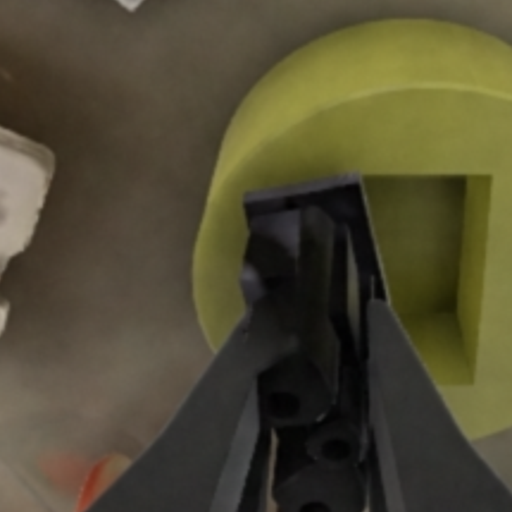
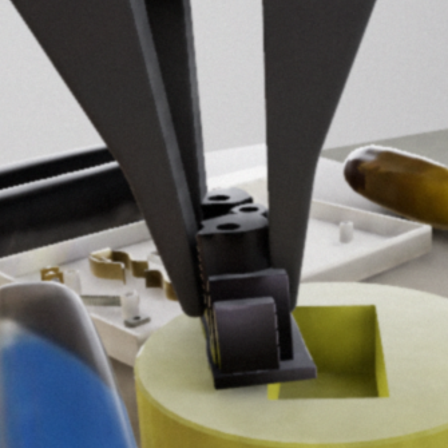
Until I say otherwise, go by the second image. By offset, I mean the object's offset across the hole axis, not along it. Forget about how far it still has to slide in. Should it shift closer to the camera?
Yes
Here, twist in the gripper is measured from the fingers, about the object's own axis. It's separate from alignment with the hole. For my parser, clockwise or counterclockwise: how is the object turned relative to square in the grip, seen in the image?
counterclockwise
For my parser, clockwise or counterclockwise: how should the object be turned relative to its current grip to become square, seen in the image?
clockwise
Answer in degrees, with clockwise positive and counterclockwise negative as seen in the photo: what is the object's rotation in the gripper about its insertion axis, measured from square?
-12°
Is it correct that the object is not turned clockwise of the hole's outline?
Yes
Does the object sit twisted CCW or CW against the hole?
It sits twisted 12° CCW.
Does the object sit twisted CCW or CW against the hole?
It sits twisted 12° CCW.
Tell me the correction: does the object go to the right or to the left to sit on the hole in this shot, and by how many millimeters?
To the right, 14.9 millimeters
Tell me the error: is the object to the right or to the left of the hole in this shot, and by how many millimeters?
To the left, 14.9 millimeters
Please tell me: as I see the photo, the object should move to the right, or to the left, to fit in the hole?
To the right
